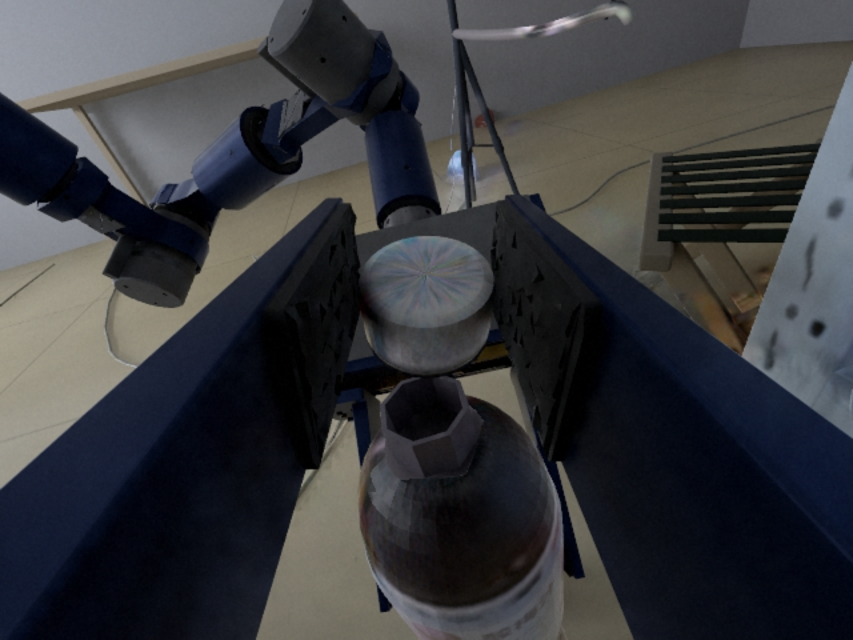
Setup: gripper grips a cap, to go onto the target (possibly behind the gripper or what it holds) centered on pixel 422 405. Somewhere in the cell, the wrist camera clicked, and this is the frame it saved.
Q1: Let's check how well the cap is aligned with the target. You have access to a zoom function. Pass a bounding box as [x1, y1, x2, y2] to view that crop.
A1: [260, 180, 580, 500]
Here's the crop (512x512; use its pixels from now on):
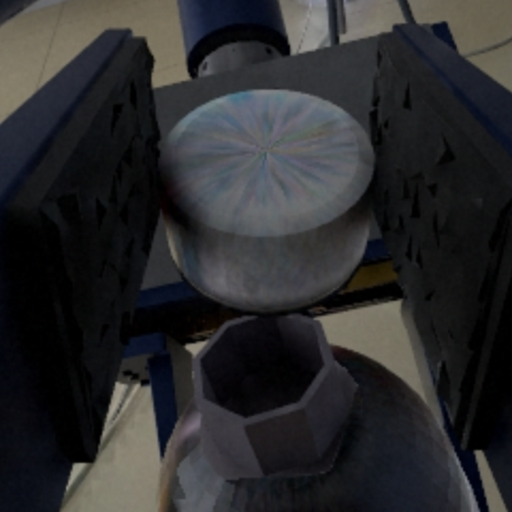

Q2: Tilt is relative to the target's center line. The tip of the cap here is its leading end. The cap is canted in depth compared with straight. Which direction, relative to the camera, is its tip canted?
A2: Away from the camera

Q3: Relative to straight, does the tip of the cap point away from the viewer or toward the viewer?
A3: away

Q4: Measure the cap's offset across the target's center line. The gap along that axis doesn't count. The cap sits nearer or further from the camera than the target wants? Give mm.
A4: Further, 5.3 mm.

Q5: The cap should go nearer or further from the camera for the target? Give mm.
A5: Nearer, 5.3 mm.

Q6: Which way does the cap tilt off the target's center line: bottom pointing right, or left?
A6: Left

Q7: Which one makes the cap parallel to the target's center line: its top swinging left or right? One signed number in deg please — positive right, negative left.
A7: -8

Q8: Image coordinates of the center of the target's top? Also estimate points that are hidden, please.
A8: (260, 360)

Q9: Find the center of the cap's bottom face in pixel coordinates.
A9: (268, 234)

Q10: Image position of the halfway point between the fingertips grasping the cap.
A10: (264, 119)

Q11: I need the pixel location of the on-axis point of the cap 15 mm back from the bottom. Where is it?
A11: (265, 167)

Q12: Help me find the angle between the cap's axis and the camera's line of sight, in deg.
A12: 40°

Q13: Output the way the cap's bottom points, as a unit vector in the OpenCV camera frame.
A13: [0.03, 0.66, 0.75]

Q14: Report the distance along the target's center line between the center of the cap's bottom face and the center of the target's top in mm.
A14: 22.1 mm

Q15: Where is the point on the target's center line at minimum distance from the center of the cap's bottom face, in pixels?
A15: (228, 267)
